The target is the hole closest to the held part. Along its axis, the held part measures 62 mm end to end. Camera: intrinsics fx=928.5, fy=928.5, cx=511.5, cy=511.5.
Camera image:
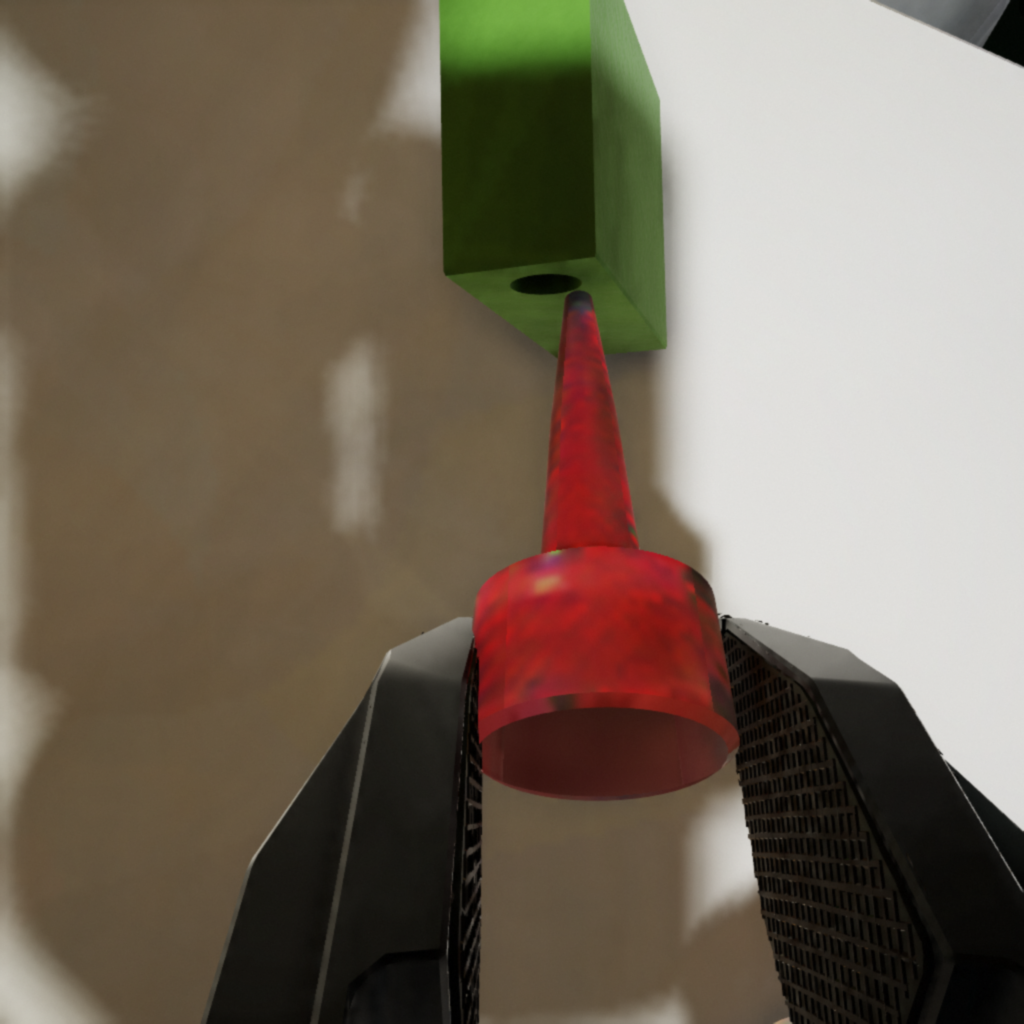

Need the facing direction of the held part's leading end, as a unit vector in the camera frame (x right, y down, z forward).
[0.00, -0.84, 0.54]

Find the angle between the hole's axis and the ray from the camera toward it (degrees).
73°

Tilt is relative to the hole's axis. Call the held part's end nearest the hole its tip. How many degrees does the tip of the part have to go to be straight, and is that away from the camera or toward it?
30°, toward the camera

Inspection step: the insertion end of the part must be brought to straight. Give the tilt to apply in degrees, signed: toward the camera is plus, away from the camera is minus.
30°

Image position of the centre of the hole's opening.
(545, 284)

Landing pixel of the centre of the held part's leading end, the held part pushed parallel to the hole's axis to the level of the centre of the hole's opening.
(577, 278)

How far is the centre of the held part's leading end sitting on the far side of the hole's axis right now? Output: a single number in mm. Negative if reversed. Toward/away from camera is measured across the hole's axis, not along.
-2.1

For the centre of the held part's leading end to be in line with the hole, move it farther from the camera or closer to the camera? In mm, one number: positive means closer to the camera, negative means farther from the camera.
-2.1

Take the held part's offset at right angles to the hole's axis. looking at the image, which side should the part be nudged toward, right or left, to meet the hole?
left

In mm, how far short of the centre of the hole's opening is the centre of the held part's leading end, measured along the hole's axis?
2.8 mm

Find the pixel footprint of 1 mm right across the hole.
7.5

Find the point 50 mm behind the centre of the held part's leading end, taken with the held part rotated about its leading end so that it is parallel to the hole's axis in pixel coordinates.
(587, 684)

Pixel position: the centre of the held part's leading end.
(578, 300)
